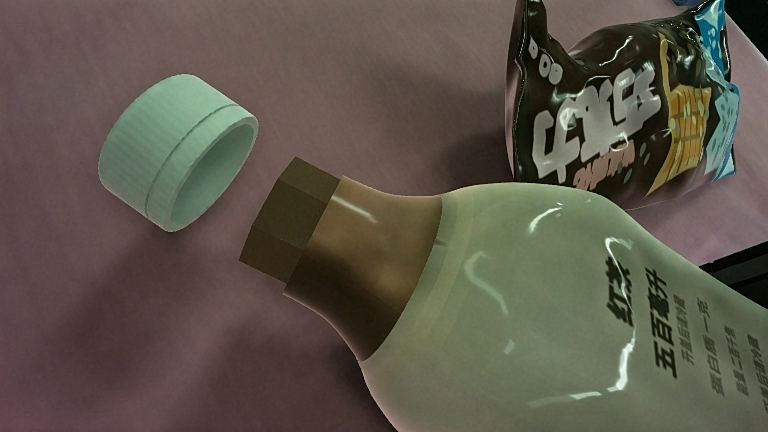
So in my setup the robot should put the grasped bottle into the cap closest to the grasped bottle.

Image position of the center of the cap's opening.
x=215, y=175
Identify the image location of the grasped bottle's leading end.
x=269, y=210
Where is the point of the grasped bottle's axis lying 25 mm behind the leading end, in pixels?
x=373, y=262
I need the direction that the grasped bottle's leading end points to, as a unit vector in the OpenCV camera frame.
[-0.88, -0.45, -0.11]
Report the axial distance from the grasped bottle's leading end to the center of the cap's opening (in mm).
14.6 mm
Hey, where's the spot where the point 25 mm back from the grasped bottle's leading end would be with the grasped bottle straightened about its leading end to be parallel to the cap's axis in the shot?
x=365, y=277
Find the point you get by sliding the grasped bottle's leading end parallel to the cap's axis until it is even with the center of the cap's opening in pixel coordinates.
x=211, y=169
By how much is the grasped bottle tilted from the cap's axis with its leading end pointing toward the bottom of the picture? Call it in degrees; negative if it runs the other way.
9
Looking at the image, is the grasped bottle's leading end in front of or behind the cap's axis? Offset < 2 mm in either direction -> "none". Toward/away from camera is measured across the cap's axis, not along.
In front
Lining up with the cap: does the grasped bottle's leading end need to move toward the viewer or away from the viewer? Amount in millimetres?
Away, 4.6 mm
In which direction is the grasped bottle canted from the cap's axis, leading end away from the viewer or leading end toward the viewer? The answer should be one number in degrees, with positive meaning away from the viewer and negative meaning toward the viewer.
-1
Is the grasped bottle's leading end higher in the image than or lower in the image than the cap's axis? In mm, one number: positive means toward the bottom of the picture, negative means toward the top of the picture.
-0.5
